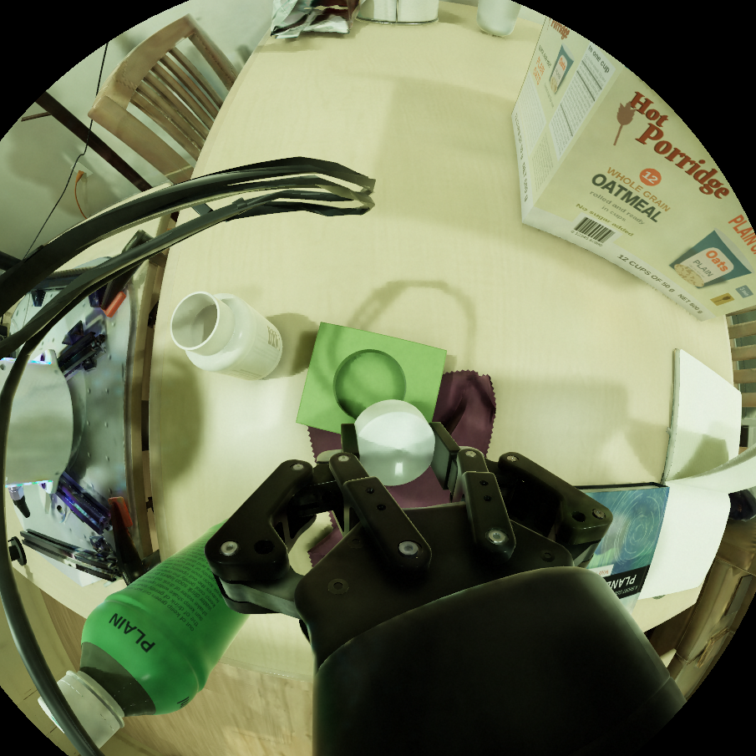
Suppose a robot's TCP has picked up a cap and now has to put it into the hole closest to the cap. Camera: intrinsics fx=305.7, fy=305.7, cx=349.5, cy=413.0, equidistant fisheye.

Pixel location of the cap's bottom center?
(390, 436)

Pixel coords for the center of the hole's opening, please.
(369, 385)

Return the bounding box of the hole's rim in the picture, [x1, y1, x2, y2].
[332, 349, 406, 422]

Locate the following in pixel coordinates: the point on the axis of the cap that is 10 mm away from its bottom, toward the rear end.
(393, 444)

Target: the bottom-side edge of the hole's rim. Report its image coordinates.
(369, 422)

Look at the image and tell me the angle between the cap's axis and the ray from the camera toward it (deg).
28

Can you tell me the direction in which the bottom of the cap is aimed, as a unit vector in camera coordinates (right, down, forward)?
[-0.04, -0.37, 0.93]

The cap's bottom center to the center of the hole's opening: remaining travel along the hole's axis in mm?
Hard to tell from nearly end-on: about 11 to 32 mm. A look from the side would settle it.

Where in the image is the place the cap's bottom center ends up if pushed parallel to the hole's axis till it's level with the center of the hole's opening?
(388, 433)

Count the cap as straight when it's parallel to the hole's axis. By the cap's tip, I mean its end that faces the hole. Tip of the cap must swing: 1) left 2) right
2

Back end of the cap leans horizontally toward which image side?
Right

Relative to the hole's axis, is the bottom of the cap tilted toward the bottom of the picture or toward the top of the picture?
up

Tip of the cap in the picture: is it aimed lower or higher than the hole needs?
higher

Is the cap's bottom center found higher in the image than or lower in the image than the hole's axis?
lower

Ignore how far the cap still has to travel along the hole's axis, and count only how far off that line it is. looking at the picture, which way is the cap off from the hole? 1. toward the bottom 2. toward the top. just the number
1

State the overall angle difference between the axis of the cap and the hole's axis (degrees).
23

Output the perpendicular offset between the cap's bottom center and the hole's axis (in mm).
34
